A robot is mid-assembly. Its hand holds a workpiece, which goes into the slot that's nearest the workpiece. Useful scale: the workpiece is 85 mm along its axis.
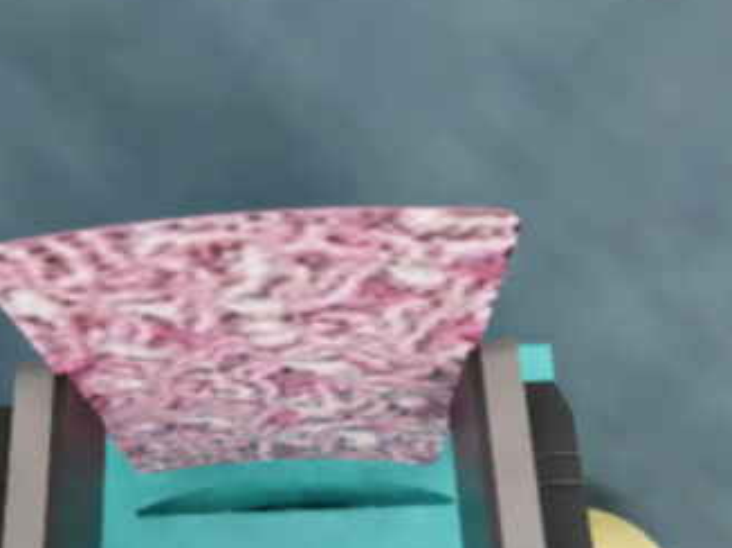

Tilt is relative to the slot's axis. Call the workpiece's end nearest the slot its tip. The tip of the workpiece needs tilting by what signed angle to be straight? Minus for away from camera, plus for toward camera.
+8.6°
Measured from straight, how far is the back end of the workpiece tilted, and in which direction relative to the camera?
8.6°, toward the camera
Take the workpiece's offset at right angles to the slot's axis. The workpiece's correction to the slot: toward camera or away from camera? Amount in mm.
Toward camera, 5 mm.
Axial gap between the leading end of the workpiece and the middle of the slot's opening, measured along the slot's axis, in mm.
3 mm
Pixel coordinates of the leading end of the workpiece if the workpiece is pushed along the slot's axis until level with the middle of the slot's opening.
(289, 470)
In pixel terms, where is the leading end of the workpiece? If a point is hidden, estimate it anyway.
(288, 464)
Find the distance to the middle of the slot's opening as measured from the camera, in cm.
17.4 cm
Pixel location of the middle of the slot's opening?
(294, 492)
